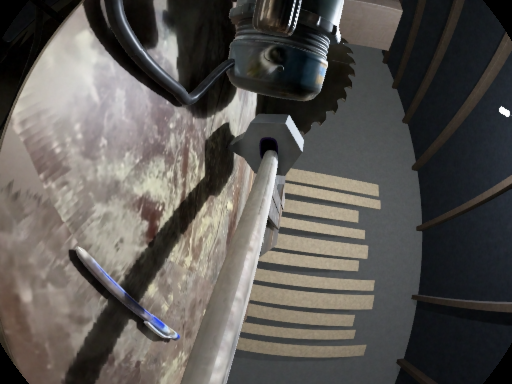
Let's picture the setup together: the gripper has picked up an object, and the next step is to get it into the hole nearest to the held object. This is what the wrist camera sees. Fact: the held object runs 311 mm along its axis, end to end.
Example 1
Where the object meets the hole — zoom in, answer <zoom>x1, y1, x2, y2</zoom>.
<zoom>210, 110, 310, 210</zoom>
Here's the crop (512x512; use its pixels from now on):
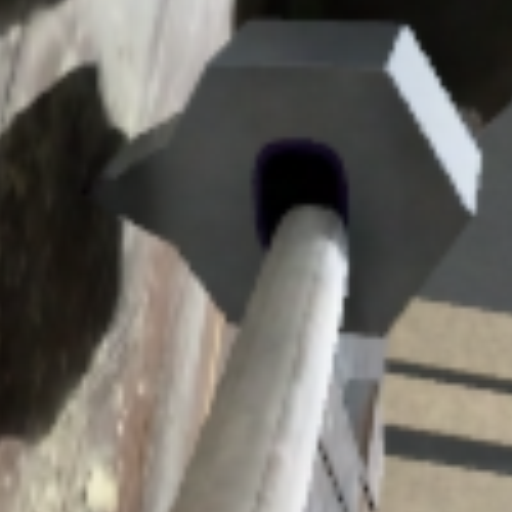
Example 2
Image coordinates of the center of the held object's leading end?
[313, 253]
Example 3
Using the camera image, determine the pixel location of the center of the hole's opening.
[300, 205]
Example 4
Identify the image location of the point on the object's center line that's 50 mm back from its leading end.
[282, 362]
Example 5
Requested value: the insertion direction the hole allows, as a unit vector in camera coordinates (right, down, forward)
[0.25, -0.58, 0.77]
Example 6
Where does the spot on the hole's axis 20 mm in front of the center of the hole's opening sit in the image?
[282, 242]
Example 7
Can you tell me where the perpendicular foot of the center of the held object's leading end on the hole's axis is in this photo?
[298, 209]
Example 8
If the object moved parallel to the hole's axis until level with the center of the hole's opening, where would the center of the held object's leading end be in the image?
[315, 248]
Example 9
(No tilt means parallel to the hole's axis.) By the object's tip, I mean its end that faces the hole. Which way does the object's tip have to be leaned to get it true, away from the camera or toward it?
Toward
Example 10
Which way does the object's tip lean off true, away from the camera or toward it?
Away
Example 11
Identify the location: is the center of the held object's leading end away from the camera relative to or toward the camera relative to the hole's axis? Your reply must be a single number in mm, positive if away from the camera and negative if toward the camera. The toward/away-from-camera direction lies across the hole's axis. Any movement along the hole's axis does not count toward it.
9.1
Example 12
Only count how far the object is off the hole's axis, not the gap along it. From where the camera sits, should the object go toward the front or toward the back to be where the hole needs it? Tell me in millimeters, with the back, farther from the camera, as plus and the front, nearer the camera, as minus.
-9.1 mm
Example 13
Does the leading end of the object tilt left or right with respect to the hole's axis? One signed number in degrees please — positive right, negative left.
-3
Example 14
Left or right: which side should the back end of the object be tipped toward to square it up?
Left
